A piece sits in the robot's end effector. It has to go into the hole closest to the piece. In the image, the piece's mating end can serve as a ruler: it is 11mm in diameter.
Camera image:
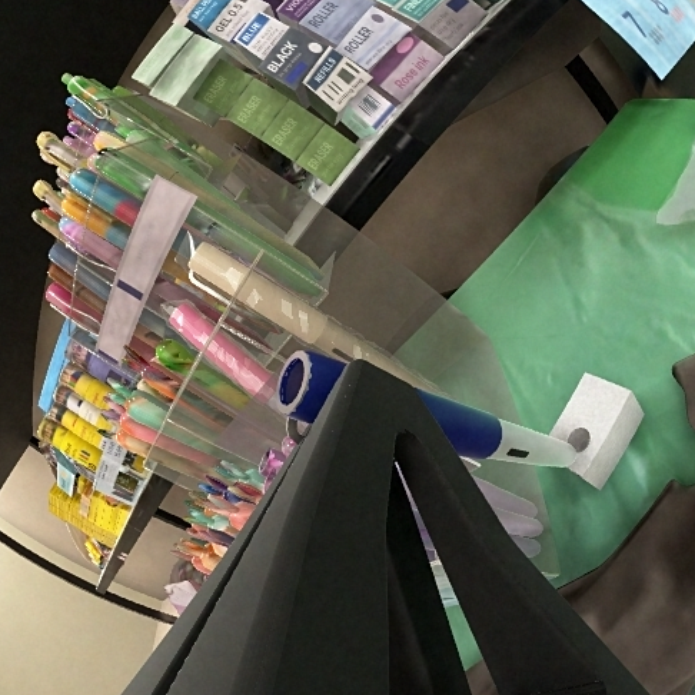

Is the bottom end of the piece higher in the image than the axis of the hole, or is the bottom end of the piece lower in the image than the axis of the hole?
Lower
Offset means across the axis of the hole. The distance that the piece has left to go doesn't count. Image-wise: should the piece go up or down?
Up
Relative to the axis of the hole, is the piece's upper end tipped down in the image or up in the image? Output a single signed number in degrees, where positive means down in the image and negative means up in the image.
14
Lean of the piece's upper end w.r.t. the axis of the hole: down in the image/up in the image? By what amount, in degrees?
Down, 14 degrees
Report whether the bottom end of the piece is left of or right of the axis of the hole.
Left
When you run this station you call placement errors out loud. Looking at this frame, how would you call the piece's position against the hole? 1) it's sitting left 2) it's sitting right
1
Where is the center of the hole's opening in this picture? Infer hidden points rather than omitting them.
(578, 440)
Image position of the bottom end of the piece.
(568, 455)
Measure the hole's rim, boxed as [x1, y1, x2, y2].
[567, 427, 590, 452]
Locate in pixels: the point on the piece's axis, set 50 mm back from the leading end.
(525, 446)
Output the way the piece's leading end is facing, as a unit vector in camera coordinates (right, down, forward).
[0.79, 0.33, 0.51]
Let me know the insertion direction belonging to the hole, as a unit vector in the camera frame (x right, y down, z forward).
[0.80, 0.50, 0.34]
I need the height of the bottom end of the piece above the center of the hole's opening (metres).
0.0029 m
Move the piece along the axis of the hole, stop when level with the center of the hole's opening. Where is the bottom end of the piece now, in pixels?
(570, 457)
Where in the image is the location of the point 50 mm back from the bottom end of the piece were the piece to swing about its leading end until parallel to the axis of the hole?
(516, 416)
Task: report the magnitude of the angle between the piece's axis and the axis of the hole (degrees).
14 degrees
